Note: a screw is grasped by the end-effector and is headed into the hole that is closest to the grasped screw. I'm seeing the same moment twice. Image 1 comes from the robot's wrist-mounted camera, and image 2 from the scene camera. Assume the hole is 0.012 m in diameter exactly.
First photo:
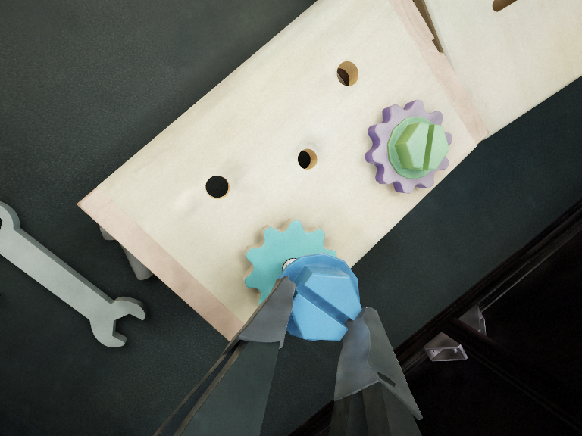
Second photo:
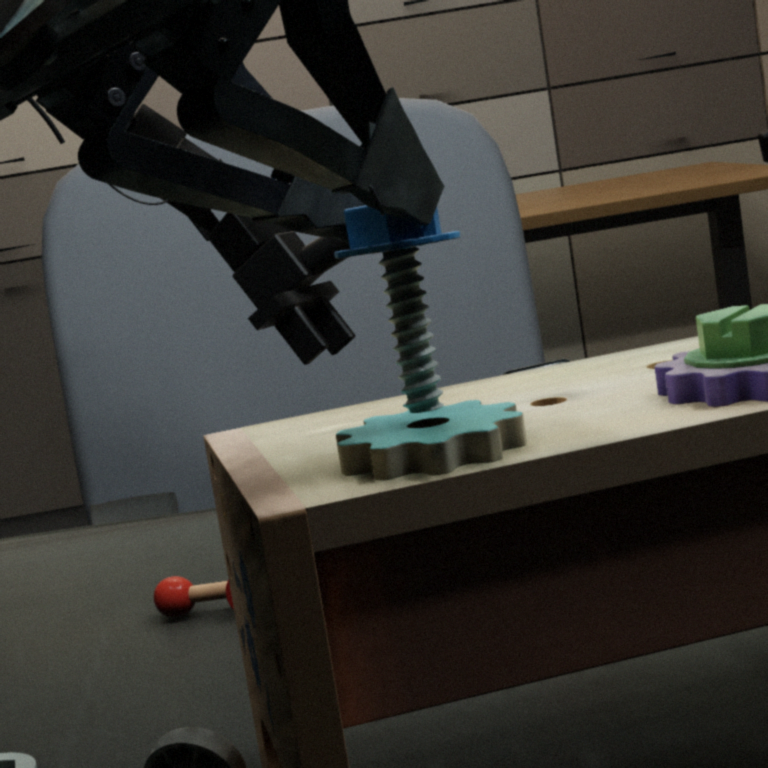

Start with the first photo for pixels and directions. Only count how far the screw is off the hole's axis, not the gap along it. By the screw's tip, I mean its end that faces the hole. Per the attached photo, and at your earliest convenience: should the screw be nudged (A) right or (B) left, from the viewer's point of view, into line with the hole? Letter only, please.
A

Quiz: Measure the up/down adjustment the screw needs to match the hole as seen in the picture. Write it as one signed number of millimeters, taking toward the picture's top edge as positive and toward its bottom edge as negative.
-1.5 mm

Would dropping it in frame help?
Yes

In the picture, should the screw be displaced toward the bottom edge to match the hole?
Yes

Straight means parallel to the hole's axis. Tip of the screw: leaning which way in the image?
Right

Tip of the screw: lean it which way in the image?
Left

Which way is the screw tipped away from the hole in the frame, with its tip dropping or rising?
dropping
